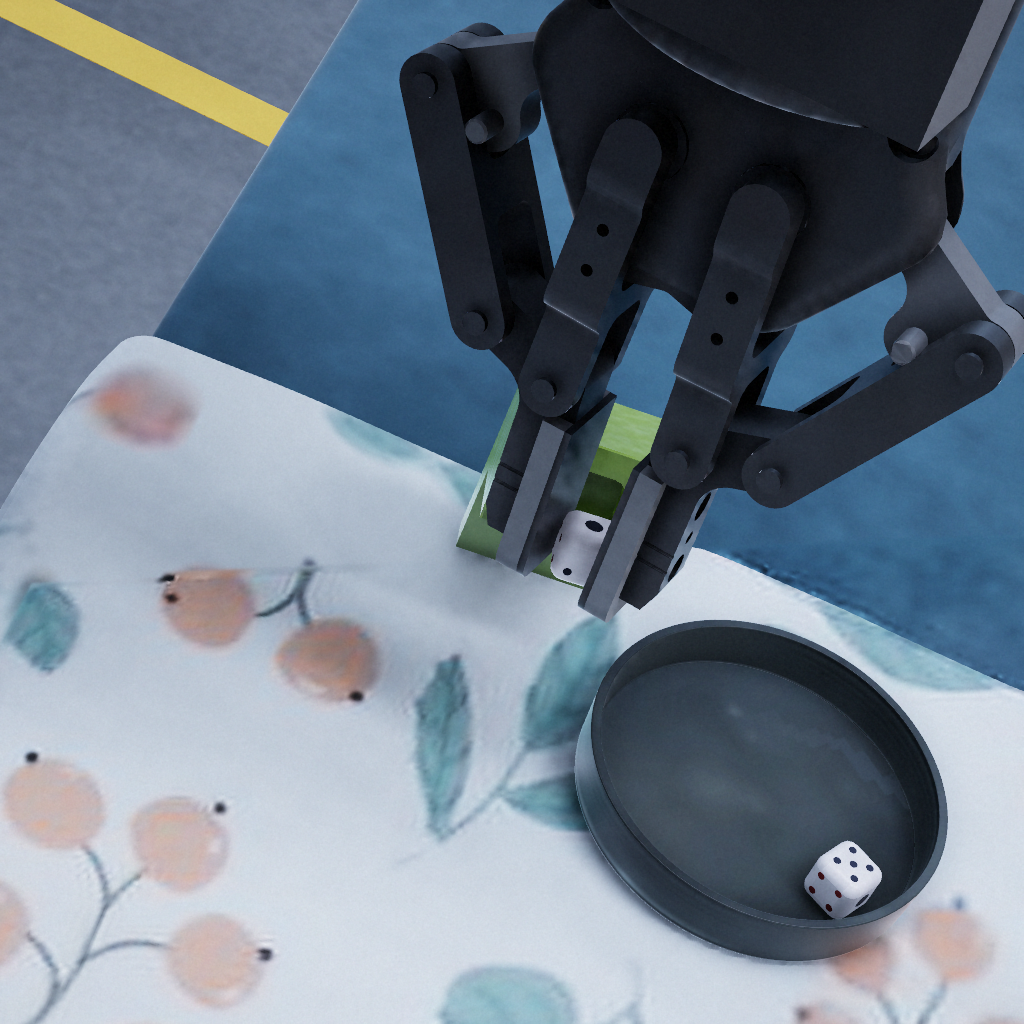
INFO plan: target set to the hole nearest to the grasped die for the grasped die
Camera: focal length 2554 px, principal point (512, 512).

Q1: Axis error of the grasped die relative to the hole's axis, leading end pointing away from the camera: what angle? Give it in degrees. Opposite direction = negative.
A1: -6

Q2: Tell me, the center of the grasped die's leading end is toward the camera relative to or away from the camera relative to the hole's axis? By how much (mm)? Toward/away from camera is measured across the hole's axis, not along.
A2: Toward, 2.5 mm

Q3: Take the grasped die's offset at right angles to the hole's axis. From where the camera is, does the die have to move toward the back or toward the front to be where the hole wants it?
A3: back

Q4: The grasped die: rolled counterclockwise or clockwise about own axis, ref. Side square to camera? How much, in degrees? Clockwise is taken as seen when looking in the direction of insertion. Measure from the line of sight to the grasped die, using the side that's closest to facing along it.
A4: Clockwise, 15°

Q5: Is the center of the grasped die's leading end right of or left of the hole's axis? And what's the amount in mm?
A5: Right, 0.3 mm

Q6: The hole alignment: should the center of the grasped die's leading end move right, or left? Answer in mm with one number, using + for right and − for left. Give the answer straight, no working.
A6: -0.3

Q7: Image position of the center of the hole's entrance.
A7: (587, 501)

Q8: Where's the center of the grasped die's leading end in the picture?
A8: (585, 533)

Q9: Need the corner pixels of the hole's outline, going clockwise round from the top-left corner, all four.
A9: (567, 464), (628, 484), (606, 539), (546, 519)

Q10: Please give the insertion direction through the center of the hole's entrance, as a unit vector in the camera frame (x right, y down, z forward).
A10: [0.07, -0.43, 0.90]

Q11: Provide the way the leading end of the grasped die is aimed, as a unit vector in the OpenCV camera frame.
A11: [0.06, -0.52, 0.85]

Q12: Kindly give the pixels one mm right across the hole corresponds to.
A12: 4.6

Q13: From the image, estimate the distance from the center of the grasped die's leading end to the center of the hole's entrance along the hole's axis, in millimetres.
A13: 20.8 mm

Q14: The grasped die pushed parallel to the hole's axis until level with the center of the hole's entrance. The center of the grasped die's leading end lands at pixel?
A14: (589, 491)
